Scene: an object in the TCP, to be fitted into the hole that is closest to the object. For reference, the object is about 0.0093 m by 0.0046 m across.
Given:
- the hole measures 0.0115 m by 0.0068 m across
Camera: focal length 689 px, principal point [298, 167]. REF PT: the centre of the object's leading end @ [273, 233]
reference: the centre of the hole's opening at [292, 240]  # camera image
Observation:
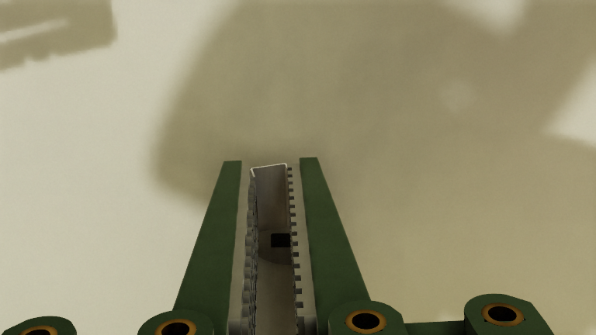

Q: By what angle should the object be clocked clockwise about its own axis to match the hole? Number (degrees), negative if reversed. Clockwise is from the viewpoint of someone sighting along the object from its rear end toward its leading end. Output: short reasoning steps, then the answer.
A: Across its leading end, its midline runs from [256, 236] to [290, 230]
Matched to the hole, that would run from [255, 234] to [291, 233]
So it's rolled about 12° counterclockwise
Answer: 12
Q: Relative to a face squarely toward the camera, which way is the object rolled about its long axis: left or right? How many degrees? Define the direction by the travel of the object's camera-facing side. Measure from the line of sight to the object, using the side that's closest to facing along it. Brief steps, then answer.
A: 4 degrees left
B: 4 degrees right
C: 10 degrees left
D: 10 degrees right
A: Across its leading end, its midline runs from [256, 236] to [290, 230]
Square to the camera, that would run from [255, 234] to [291, 232]
So it's rolled about 10° right
Answer: D
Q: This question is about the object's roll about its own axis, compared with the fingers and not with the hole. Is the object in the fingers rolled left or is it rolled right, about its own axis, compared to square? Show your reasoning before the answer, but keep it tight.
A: Across its leading end, its midline runs from [256, 236] to [290, 230]
Square in the fingers, that would run from [255, 234] to [291, 232]
So it's rolled about 11° right
Answer: right
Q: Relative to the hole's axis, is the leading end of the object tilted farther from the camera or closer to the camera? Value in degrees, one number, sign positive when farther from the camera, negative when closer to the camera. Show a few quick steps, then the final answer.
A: If it were straight, the object would be seen about 57° from end-on
It's seen about 55° from end-on
Its rear end leans 57 - 55 = 2° closer to the camera, so its leading end points farther from the camera
Answer: 2
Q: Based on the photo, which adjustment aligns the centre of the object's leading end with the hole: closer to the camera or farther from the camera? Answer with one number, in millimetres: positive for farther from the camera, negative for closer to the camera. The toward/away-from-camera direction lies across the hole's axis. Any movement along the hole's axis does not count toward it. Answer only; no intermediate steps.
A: -0.5
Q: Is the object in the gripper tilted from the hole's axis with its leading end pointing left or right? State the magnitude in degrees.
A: 2 degrees right
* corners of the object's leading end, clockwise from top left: [254, 231], [288, 226], [292, 235], [257, 241]
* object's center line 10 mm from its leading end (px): [271, 201]
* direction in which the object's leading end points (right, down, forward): [0.03, 0.87, 0.50]
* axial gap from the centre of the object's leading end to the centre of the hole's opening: 1.7 mm
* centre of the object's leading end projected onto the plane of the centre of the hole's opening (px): [273, 239]
